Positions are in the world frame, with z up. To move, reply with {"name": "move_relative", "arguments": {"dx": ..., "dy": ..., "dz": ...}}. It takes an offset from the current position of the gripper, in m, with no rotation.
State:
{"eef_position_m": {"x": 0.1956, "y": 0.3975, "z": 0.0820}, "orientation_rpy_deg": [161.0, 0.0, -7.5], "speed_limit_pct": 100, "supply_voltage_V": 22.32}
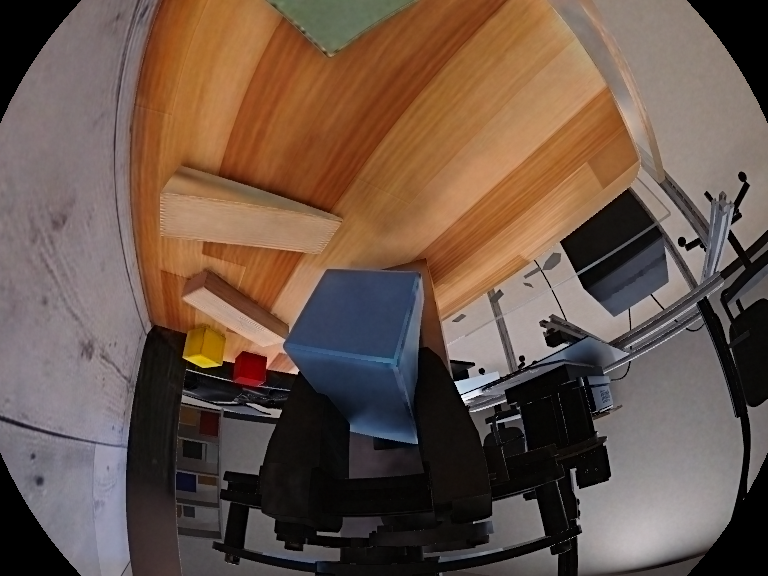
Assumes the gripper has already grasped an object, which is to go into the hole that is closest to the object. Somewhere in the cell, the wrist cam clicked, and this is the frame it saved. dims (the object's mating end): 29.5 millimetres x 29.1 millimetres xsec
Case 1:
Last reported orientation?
[161.0, 0.0, -7.5]
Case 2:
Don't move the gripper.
{"name": "move_relative", "arguments": {"dx": 0.0000, "dy": 0.0000, "dz": 0.0000}}
